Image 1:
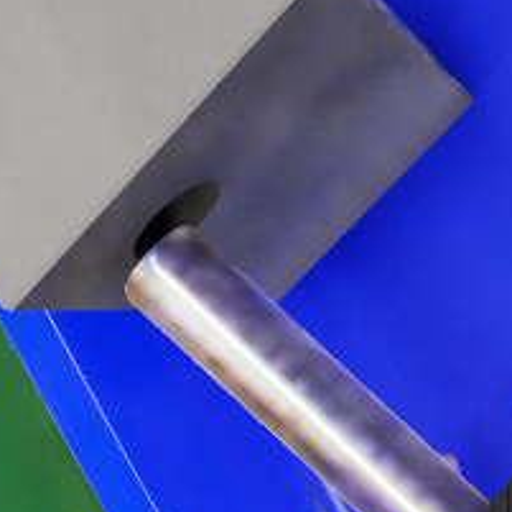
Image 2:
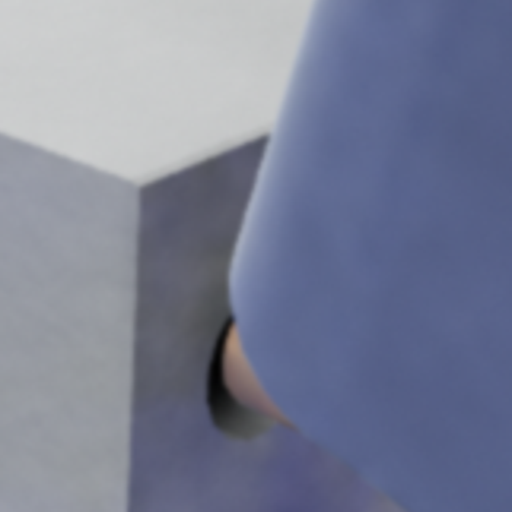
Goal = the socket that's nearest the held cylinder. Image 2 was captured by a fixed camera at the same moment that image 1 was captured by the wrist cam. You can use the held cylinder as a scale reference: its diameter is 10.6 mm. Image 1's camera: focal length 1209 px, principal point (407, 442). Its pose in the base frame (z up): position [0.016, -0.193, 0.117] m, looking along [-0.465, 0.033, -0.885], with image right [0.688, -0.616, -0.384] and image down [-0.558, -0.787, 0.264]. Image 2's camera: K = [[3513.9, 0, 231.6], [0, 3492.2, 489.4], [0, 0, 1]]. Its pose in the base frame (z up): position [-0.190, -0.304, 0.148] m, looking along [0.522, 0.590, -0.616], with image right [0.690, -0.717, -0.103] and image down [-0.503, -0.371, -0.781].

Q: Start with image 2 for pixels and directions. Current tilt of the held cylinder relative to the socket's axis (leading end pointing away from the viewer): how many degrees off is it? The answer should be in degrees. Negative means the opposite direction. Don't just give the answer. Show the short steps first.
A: Leading end at (264, 330)
10 mm back along its center line: (380, 385)
If it were straight, that would be at (377, 374)
The difference has a component of 8.6 px away from the viewer
At about 7.57 px/mm, that's 8.6 / 7.57 = 1.1 mm
Its tail end leans asin(1.1 / 10) = 6° that way, so its leading end points toward the viewer
=> -6
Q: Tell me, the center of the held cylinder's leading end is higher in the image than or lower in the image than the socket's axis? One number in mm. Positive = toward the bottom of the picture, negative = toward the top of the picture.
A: -1.8
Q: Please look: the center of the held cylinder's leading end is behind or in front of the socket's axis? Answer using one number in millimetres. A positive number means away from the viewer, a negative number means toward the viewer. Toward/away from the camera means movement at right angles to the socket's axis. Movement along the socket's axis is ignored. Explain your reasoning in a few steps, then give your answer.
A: Image 2: leading end at (264, 330), socket at (263, 358)
Image 1: leading end at (156, 259), socket at (177, 221)
Let g be the gap along the axis, d the offset away from image 2's camera, and s the offset downward in image 2
s ≈ -1.8 mm
In image 2 it looks -0.6 mm out along the axis: 0.83 g + 0.55 d = -0.6
In image 1 it looks -4.6 mm across the axis (right is positive): 0.96 d - 0.27 s = -4.6
Solving: g = 2.8 mm, d = -5.3 mm
=> -5.3
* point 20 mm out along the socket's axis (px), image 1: (294, 350)
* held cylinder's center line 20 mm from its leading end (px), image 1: (289, 382)
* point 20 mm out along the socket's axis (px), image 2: (487, 446)
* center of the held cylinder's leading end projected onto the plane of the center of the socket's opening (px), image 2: (235, 319)
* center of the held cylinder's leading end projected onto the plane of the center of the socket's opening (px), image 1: (140, 241)
